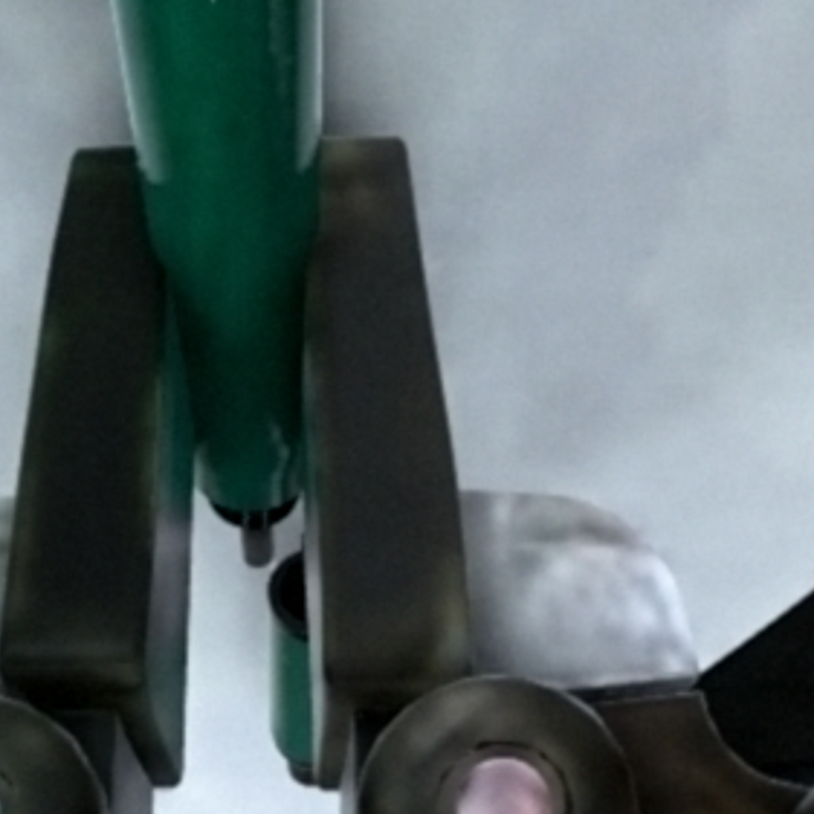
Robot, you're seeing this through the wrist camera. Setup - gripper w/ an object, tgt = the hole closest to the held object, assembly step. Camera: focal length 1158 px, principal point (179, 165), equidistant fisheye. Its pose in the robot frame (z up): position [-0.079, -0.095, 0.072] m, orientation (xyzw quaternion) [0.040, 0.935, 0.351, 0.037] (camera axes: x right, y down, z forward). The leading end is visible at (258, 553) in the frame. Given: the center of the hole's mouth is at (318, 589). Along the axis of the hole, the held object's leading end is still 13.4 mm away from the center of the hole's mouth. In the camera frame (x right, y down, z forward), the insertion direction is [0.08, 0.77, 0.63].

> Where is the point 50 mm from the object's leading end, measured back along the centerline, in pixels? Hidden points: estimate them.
(236, 247)
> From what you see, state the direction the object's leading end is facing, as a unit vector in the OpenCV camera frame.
[0.08, 0.66, 0.75]
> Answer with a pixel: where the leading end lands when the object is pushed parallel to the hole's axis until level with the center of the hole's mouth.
(261, 617)
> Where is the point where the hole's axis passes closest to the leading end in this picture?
(320, 523)
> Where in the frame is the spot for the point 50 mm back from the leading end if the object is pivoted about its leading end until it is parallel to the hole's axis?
(236, 152)
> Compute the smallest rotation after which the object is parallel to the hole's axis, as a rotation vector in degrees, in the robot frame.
[10, 0, 0]
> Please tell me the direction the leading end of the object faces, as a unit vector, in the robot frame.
[0.02, 0.99, -0.13]
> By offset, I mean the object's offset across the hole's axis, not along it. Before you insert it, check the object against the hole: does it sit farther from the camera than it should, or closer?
Closer
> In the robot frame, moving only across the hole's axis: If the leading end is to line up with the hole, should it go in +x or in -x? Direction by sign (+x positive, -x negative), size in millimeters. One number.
-6.2
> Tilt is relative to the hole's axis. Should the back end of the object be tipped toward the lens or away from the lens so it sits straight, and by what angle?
Away from the lens, 9.7°
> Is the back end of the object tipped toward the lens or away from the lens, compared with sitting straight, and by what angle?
Toward the lens, 9.7°
